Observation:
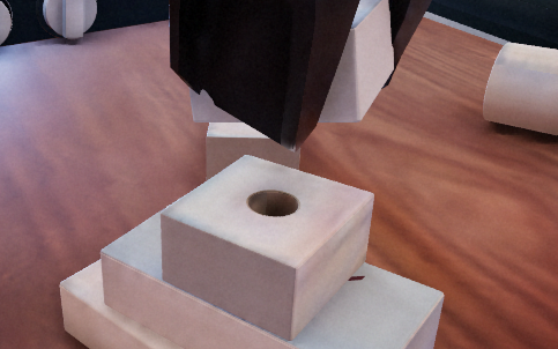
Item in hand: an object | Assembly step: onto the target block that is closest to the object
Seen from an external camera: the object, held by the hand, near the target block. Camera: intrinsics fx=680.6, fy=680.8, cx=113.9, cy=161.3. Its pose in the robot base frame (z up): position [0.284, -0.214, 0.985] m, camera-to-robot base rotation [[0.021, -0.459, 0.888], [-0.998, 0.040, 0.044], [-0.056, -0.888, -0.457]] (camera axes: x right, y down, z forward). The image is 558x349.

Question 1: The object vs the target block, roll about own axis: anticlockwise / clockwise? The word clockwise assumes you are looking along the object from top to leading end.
Anticlockwise
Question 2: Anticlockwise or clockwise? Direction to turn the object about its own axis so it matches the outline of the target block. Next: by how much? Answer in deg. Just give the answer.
12 deg clockwise
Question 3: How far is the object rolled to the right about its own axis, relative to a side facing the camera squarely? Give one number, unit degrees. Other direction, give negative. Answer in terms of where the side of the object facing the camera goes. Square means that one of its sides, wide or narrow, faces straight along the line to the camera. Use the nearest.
-18
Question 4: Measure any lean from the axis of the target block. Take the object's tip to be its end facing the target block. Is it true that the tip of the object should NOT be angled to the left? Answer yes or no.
no
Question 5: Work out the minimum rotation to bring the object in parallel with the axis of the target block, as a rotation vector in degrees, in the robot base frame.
[7, -7, 0]
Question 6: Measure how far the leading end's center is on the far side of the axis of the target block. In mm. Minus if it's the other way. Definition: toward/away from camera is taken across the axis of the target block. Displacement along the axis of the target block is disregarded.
9.2
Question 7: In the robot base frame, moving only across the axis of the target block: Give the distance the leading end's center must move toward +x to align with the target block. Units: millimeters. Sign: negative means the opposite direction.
-8.1
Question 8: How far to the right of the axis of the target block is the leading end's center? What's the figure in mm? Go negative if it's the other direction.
4.0
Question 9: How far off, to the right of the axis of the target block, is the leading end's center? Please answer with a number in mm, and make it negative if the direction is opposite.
4.0
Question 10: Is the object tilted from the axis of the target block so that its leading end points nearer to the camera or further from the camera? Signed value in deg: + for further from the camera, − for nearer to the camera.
-5
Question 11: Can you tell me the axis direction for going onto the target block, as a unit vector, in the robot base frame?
[0.00, 0.00, -1.00]
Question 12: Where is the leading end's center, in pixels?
[296, 95]
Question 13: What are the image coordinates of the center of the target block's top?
[268, 202]
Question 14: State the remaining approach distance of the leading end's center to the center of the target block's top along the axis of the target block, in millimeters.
18.2 mm
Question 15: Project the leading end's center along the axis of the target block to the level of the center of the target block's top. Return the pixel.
[290, 180]
